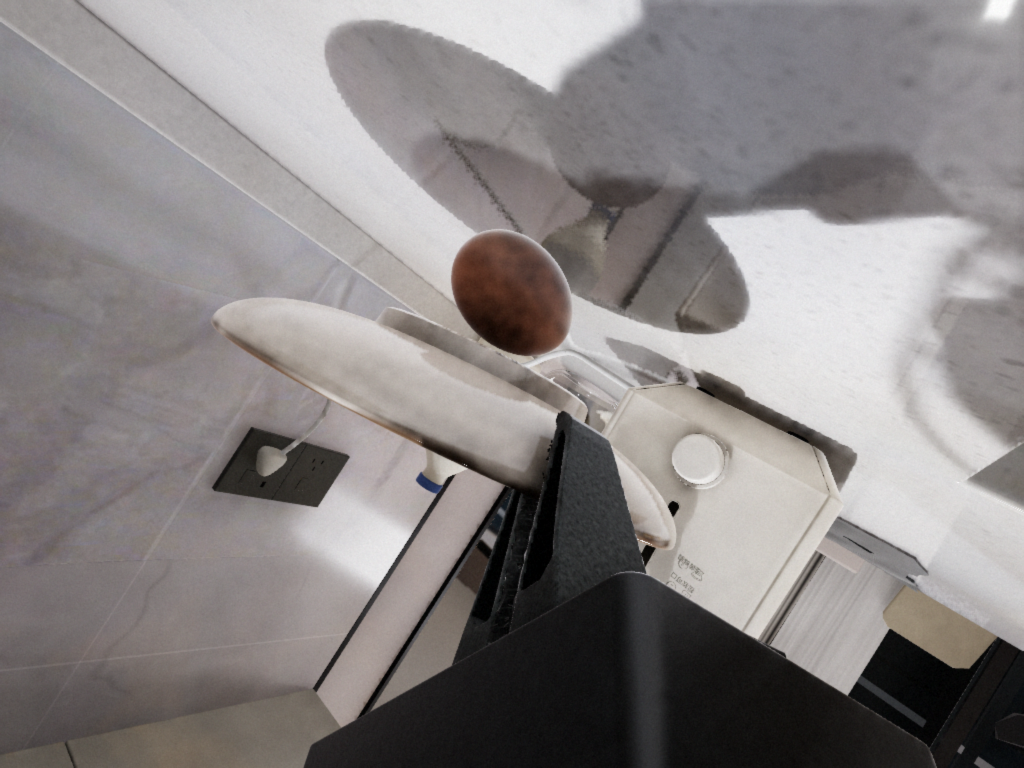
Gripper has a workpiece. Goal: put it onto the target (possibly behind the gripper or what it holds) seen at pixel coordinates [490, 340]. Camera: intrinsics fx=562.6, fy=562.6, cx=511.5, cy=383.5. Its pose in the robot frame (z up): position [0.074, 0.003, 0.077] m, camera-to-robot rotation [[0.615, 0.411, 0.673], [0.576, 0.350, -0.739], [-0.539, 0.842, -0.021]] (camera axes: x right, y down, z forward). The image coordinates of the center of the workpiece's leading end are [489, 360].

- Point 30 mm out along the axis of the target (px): [450, 403]
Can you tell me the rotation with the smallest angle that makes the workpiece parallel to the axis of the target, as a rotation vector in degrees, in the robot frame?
[6, -3, 0]
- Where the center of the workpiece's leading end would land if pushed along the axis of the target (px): [499, 344]
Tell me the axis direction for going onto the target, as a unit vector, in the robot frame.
[0.00, 0.00, -1.00]
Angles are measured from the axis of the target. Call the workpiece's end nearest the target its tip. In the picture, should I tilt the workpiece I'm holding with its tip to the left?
No
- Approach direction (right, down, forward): [0.54, -0.84, 0.02]
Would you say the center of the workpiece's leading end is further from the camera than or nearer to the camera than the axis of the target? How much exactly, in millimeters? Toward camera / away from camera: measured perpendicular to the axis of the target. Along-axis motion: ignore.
Can't tell exactly from this view: probably between 12.0 mm nearer and 13.0 mm further. I'd look again from closer, or from another side.
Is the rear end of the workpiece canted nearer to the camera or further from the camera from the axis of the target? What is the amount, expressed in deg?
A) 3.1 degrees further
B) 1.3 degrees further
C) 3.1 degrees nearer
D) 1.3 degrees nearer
C
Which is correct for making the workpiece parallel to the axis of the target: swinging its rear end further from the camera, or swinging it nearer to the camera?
Further
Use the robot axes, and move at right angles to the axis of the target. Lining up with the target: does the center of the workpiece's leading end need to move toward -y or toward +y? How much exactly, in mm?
5.8 mm -y
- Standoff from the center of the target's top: 7.3 mm
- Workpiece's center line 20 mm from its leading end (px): [466, 405]
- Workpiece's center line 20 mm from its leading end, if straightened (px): [461, 403]
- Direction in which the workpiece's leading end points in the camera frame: [0.45, -0.89, 0.07]
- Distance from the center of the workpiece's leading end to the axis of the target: 5.8 mm
